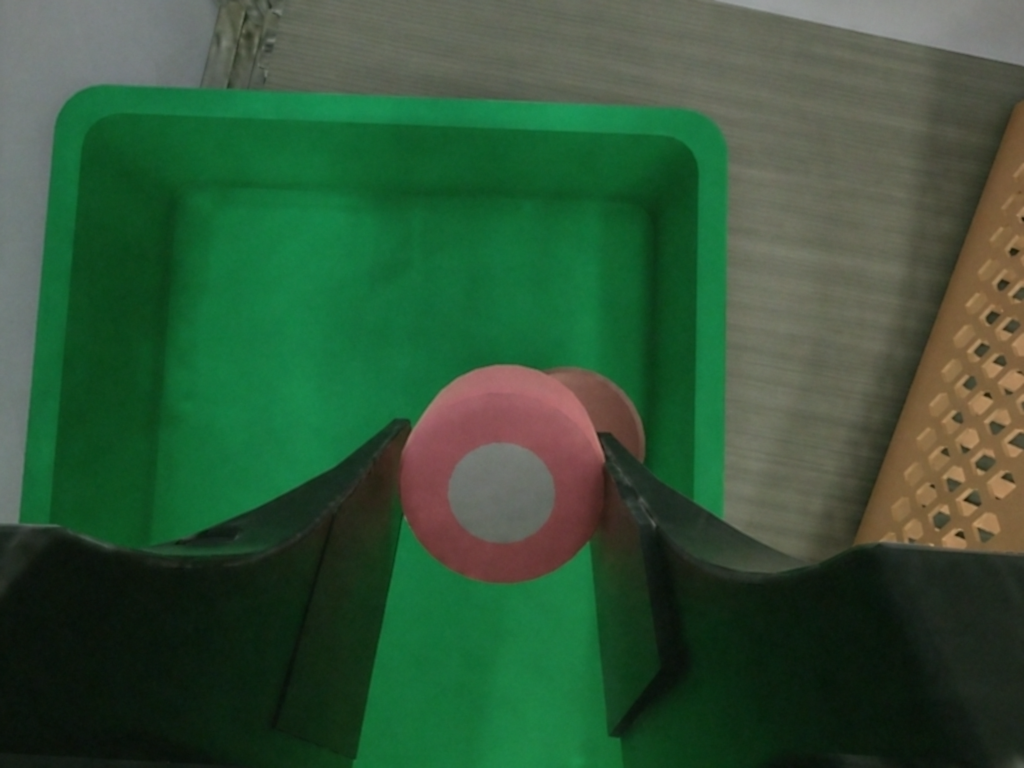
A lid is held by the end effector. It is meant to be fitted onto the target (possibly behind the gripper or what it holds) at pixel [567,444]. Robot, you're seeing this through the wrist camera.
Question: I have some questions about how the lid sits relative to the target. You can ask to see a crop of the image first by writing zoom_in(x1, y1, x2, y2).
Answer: zoom_in(260, 220, 780, 740)
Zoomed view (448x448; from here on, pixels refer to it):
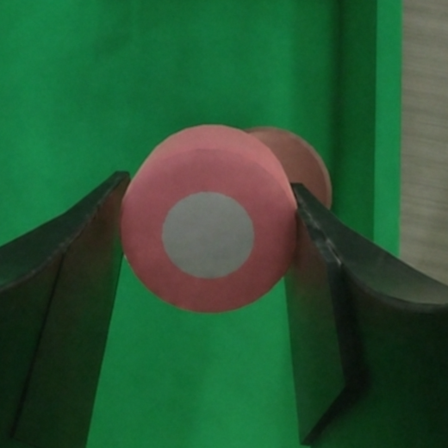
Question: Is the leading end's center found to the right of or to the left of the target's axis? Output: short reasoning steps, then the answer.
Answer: Leading end at (212, 201), target at (264, 193)
Gap along the axis ≈ 10.3 mm
Pushed straight on, it lands at (212, 199)
Its miss has a component of 52.4 px to the left
Scale that way ≈ 3.27 px/mm
Offset = 52.4 / 3.27 = 16.0 mm
Final answer: Left
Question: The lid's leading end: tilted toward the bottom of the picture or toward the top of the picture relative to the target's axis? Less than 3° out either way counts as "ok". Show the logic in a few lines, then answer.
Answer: Leading end at (212, 201)
20 mm back along its center line: (209, 228)
If it were straight, that would be at (212, 205)
The difference has a component of 22.5 px toward the bottom of the picture
At about 4.1 px/mm, that's 22.5 / 4.1 = 5.5 mm
Its back end leans asin(5.5 / 20) = 16° that way, so its leading end points toward the top of the picture
Final answer: Up
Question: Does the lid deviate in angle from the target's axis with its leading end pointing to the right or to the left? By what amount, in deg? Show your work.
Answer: Leading end at (212, 201)
20 mm back along its center line: (209, 228)
If it were straight, that would be at (212, 205)
The difference has a component of 3.5 px to the left
At about 4.07 px/mm, that's 3.5 / 4.07 = 0.9 mm
Its back end leans asin(0.9 / 20) = 3° that way, so its leading end points to the right
Final answer: 3° right
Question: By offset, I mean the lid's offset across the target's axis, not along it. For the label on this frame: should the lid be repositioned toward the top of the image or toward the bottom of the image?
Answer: Top
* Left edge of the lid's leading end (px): (134, 200)
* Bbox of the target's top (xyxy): [197, 126, 332, 262]
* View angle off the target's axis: 6°
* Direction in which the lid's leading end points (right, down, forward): [0.03, -0.21, 0.98]
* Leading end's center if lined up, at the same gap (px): (268, 195)
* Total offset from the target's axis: 16.1 mm
